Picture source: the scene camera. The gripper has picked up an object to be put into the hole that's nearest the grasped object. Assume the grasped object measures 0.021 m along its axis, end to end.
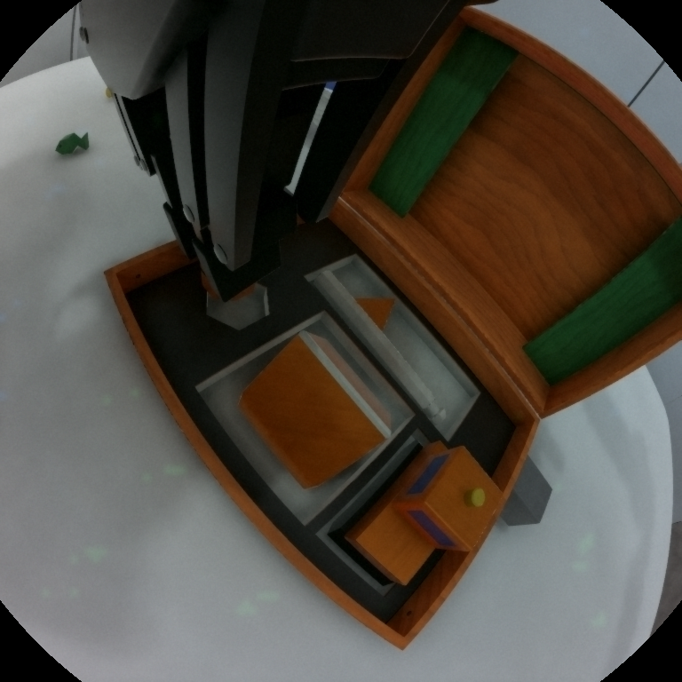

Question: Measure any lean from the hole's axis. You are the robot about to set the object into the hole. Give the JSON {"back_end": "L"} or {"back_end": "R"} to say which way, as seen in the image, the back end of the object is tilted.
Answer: {"back_end": "L"}
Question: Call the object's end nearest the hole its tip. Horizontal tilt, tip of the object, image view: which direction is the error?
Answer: Right
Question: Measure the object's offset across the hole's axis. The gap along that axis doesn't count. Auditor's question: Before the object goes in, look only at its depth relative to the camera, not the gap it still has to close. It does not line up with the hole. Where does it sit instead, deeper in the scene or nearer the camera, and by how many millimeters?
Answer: Deeper in the scene, 4.3 mm
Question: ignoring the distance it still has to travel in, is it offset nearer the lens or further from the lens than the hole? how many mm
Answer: further from the lens, 4.3 mm
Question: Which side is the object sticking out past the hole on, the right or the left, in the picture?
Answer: left
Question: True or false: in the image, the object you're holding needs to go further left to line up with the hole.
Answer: False
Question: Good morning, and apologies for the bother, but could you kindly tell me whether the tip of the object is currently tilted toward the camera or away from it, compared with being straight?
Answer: Toward
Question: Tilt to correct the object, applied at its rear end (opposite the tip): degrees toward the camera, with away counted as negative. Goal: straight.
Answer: 7.1°
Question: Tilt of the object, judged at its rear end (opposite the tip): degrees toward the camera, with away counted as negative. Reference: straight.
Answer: -7.1°
